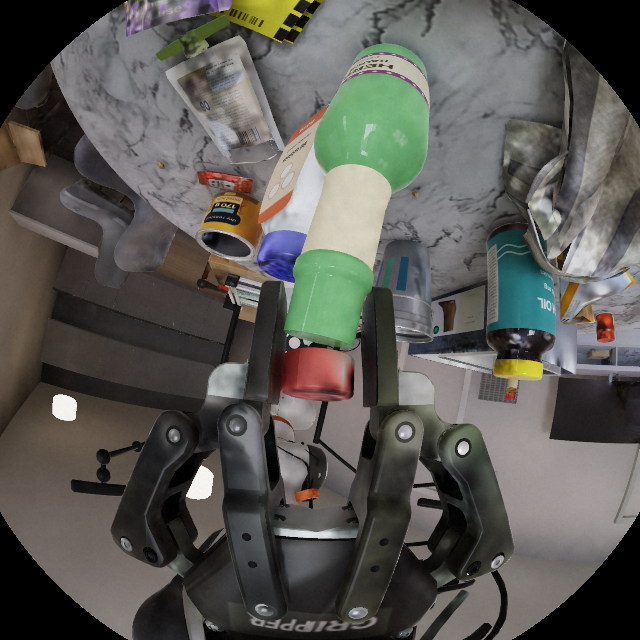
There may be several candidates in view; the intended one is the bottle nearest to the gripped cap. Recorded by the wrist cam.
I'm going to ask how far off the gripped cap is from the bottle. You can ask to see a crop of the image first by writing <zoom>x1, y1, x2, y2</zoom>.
<zoom>240, 300, 370, 430</zoom>
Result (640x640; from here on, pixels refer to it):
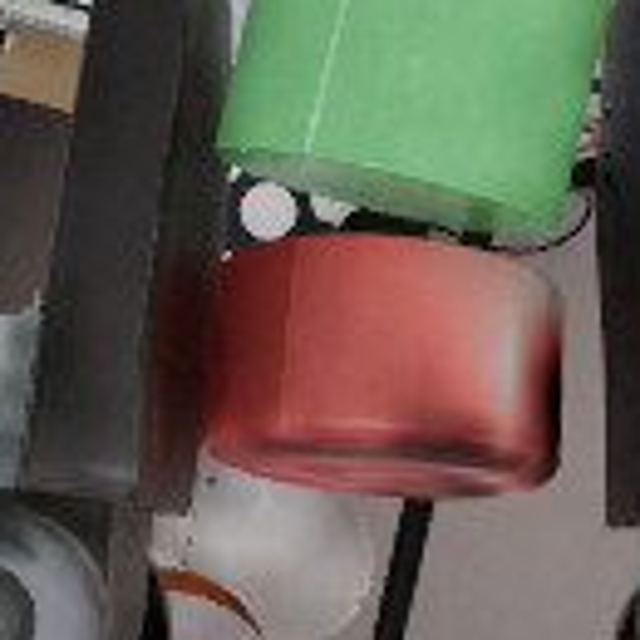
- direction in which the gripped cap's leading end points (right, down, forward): [0.08, -0.89, 0.44]
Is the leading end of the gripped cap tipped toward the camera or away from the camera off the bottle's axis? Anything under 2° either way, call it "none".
away
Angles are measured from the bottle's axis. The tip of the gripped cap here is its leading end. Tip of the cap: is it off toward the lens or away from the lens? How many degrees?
Away from the lens, 15°
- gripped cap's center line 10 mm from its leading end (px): (378, 431)
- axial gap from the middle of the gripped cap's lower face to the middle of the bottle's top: 5 mm
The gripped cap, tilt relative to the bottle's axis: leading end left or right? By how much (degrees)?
7° left
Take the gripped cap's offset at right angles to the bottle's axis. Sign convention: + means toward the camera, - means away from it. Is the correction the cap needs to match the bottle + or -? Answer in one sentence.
The correction is +.
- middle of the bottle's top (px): (384, 197)
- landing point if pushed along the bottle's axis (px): (405, 223)
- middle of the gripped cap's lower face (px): (390, 292)
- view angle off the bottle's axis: 84°
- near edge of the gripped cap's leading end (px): (399, 233)
